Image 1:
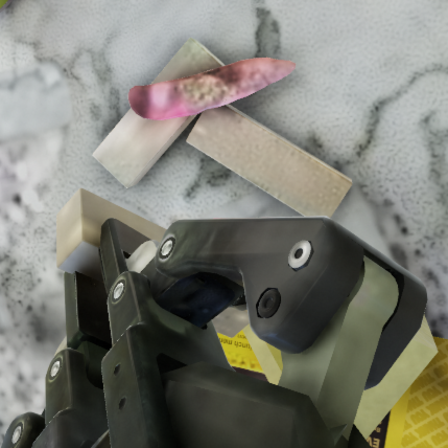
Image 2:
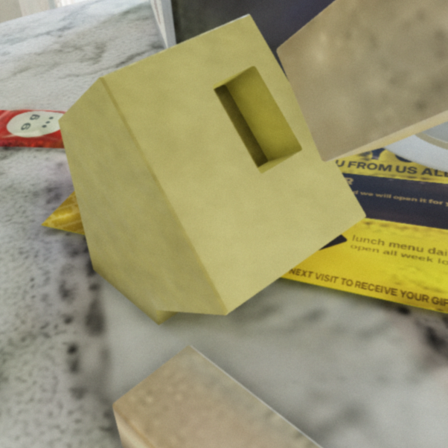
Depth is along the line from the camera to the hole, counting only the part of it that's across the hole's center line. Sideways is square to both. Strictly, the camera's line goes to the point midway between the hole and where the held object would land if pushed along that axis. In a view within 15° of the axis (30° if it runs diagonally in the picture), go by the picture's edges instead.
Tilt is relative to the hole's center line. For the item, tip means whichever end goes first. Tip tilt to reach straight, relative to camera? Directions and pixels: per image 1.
6° toward the camera.

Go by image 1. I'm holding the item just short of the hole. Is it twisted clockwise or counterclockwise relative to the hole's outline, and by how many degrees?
Clockwise, 14 degrees.

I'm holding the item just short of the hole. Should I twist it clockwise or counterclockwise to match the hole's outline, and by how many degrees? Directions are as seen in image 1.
Counterclockwise, 14 degrees.

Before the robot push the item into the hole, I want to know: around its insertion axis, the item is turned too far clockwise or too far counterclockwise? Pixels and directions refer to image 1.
Too far clockwise

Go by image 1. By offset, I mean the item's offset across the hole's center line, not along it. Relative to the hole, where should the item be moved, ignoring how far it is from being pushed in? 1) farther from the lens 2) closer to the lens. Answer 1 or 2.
1

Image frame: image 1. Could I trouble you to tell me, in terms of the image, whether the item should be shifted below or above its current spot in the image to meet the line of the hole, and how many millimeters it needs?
Below, 8.2 mm

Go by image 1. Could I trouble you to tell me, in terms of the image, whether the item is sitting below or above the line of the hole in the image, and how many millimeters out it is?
Above, 8.2 mm

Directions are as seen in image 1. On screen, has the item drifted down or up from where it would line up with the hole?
Up
